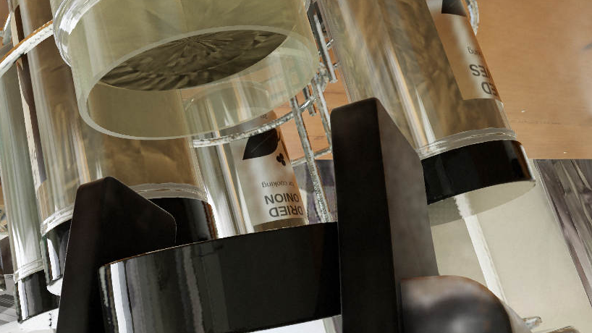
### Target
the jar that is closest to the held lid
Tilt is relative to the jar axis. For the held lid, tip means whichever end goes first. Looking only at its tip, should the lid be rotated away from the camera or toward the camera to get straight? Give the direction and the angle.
Away from the camera, 6°
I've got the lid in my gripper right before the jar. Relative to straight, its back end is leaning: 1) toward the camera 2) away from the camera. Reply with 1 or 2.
2
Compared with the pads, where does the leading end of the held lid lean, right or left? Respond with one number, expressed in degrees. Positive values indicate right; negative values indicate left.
0
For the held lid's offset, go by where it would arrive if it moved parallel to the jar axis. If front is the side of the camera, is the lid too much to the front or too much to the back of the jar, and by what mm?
Too much to the back, 5 mm.
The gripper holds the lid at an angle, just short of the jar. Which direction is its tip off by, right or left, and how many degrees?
Right, 4 degrees
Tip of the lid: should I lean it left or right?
Left.
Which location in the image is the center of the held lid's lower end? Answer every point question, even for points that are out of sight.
(238, 246)
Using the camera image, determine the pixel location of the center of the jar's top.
(202, 91)
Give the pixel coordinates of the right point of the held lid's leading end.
(375, 223)
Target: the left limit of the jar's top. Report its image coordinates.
(81, 119)
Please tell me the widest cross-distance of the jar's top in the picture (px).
246 px
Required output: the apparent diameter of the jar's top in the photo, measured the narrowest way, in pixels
102 px
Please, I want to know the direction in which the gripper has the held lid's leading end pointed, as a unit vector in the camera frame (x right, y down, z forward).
[-0.17, -0.97, 0.19]
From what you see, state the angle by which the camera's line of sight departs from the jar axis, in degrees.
66°
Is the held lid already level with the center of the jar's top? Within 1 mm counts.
No
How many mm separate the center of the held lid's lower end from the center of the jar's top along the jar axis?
26 mm
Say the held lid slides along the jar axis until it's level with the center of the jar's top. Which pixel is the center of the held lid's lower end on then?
(204, 103)
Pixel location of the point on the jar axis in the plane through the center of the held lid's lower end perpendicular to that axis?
(238, 240)
